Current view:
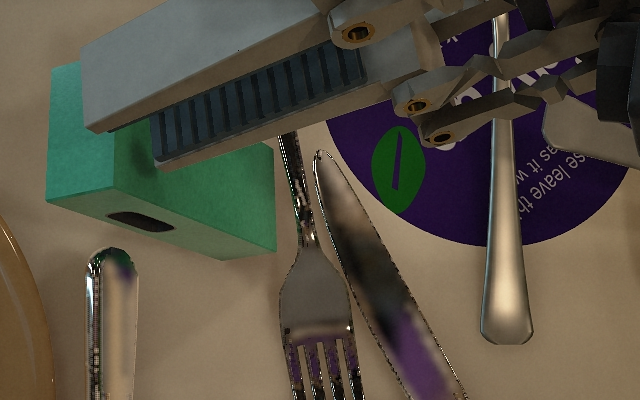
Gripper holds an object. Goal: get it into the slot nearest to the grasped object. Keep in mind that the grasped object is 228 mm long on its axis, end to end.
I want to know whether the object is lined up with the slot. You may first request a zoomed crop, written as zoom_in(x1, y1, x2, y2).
zoom_in(0, 150, 250, 400)
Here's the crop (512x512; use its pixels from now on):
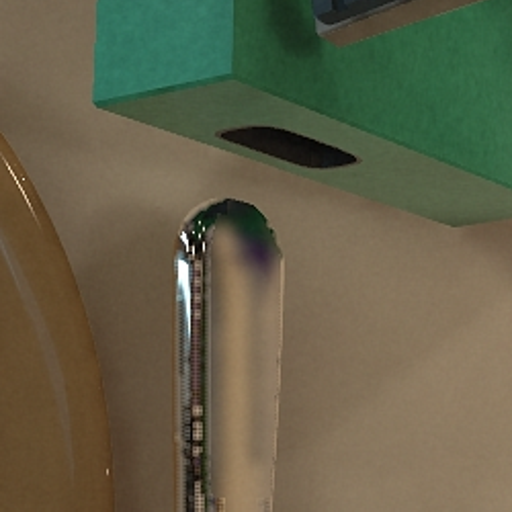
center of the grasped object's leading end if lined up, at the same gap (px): (292, 198)
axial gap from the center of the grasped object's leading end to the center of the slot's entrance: 7.0 mm
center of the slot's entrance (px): (293, 148)

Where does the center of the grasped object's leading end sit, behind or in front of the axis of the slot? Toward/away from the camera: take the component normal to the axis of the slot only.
behind

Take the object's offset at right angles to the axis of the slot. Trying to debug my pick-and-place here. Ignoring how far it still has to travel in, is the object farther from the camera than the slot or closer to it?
Farther
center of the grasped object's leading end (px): (232, 202)
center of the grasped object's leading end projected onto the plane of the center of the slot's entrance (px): (234, 152)
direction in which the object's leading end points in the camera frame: [-0.04, -0.96, 0.27]
